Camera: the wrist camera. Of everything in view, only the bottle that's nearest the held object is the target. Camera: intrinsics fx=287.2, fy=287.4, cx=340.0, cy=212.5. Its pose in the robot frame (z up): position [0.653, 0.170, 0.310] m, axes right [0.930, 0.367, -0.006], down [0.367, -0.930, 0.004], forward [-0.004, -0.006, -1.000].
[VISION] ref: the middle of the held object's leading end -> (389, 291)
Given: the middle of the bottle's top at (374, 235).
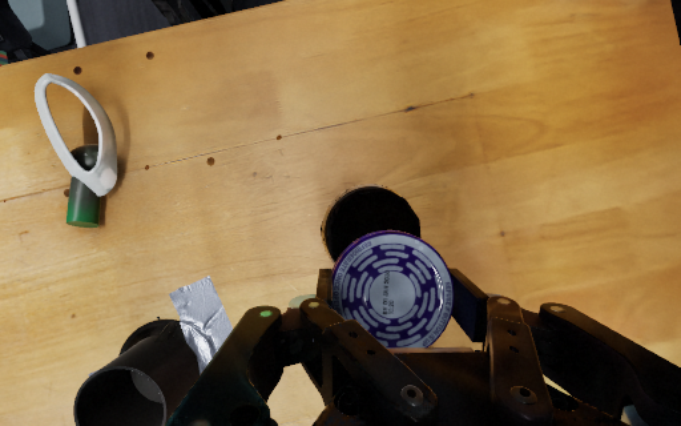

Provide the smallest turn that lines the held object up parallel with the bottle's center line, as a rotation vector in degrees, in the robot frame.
[4, -1, 0]
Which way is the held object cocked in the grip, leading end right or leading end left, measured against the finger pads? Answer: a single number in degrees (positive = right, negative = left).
+1
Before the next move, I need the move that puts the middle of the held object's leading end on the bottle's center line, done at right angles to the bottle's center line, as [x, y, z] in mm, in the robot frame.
[-15.6, 24.3, 0.0]
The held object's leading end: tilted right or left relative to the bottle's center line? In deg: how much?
2° left
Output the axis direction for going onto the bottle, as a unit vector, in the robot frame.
[0.00, 0.00, -1.00]
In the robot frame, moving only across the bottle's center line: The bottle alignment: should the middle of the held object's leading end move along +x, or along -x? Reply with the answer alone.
-x
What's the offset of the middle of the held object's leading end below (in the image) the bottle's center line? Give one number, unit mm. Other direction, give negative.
+28.4
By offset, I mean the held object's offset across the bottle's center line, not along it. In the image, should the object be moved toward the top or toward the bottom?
Top
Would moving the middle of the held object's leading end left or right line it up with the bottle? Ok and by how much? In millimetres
5.6 mm left
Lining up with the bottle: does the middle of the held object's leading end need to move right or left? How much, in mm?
5.6 mm left
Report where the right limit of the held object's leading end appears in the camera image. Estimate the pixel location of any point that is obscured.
(449, 291)
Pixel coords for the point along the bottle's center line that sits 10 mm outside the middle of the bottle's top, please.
(376, 237)
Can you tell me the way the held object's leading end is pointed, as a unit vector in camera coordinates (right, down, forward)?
[-0.03, 0.05, 1.00]
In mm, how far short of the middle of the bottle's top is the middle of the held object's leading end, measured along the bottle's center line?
Can't tell exactly when looking along the axis: probably 10 to 30 mm. A look from the side would settle it.
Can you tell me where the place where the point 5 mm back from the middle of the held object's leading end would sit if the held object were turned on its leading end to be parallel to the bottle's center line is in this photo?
(390, 294)
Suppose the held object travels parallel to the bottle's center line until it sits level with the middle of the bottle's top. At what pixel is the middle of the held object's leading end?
(383, 281)
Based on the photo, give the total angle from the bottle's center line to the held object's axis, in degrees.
4
